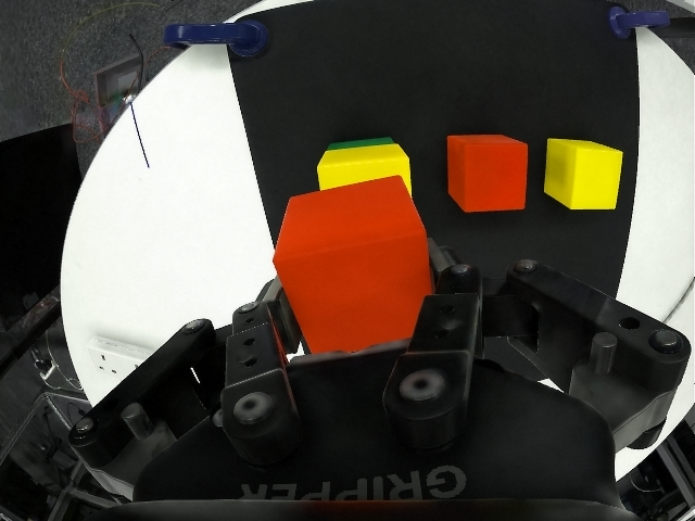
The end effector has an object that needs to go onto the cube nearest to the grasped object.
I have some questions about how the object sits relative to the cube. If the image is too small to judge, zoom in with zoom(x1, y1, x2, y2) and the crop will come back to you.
zoom(200, 60, 460, 320)
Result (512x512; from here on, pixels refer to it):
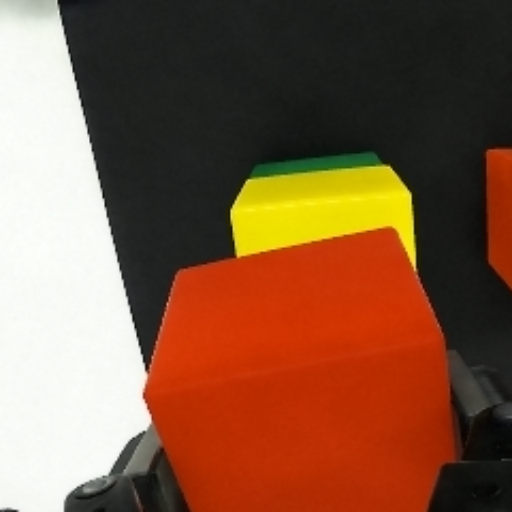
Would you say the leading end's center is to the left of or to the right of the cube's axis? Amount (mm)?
6.4 mm left
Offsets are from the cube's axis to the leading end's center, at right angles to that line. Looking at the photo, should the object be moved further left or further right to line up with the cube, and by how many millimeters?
Further right, 6.4 mm
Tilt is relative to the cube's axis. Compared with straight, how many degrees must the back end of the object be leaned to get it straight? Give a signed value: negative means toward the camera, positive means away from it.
-8°
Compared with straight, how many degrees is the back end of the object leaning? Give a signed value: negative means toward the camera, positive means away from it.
+8°
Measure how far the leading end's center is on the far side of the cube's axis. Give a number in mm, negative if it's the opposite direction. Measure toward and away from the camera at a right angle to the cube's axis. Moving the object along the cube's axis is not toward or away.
2.3
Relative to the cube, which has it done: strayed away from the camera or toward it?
away
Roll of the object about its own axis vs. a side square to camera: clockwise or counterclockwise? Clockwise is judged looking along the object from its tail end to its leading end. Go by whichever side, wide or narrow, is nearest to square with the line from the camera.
Counterclockwise
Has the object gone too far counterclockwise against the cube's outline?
Yes
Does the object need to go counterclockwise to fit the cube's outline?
No
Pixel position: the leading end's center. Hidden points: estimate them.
[306, 340]
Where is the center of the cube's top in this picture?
[329, 285]
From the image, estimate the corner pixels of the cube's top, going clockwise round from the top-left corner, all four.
[228, 209], [411, 190], [421, 358], [253, 374]
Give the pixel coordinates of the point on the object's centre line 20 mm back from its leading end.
[310, 388]
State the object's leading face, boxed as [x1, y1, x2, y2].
[174, 222, 422, 441]
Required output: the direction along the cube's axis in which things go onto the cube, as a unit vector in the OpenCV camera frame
[0.02, -0.45, 0.89]
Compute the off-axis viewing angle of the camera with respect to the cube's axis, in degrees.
18
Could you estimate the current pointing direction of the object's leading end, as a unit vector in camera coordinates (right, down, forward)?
[-0.02, -0.57, 0.82]
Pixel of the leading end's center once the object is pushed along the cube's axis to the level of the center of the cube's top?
[306, 294]
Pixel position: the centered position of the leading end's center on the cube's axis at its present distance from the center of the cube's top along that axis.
[333, 330]
